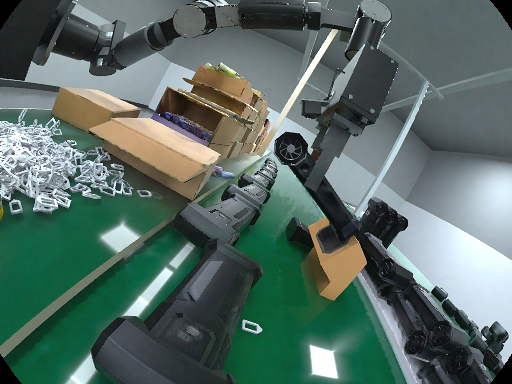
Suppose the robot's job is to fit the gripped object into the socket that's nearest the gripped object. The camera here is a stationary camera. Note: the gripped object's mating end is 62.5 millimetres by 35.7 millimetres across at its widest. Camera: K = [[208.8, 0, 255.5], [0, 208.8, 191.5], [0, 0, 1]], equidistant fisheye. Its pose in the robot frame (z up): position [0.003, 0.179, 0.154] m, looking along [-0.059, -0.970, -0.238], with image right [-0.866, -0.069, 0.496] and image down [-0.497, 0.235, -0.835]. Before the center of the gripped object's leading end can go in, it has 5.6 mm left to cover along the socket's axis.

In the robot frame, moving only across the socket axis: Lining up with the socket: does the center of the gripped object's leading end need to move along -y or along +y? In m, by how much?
Hard to tell from this view: somewhere between 0.0110 m -y and 0.0020 m +y. A closer look or another angle would help.

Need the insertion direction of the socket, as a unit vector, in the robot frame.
[-0.88, -0.01, -0.48]
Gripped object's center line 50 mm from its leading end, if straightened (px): (332, 198)

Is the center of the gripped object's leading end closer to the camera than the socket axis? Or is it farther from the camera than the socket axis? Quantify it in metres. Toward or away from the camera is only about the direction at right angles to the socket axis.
Hard to tell from this view: somewhere between 0.0160 m closer and 0.0030 m closer. I'd look again from closer, or from another side.
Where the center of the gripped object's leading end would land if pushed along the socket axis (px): (347, 230)
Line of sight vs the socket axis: 59°

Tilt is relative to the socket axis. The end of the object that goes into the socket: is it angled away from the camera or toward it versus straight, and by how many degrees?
Toward the camera, 3°

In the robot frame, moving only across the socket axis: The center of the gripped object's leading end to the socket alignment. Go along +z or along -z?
-z

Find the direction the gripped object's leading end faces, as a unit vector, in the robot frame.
[-0.93, 0.05, -0.36]
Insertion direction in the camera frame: [0.52, 0.84, 0.17]
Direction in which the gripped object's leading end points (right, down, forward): [0.62, 0.78, 0.09]

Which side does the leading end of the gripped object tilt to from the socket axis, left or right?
Right

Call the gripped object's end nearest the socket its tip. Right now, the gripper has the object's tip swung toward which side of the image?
Right
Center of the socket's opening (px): (331, 236)
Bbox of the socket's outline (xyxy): [317, 223, 347, 251]

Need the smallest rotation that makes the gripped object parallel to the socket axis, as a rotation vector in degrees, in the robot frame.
[-2, -7, 3]
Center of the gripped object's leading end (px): (346, 227)
